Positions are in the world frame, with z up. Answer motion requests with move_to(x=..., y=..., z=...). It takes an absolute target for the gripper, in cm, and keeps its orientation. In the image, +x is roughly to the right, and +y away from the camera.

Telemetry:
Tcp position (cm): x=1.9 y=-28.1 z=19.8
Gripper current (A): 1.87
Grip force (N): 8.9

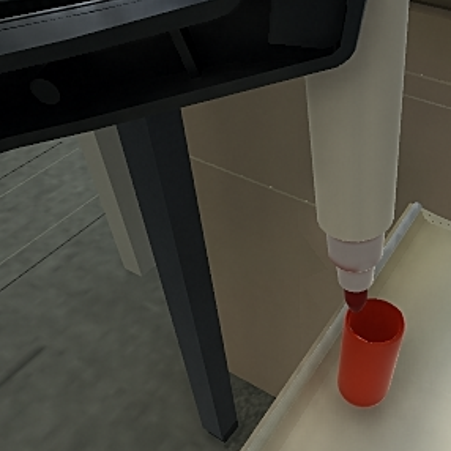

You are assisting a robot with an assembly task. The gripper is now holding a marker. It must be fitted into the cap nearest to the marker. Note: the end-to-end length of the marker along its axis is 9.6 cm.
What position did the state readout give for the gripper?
x=1.9 y=-28.1 z=19.8
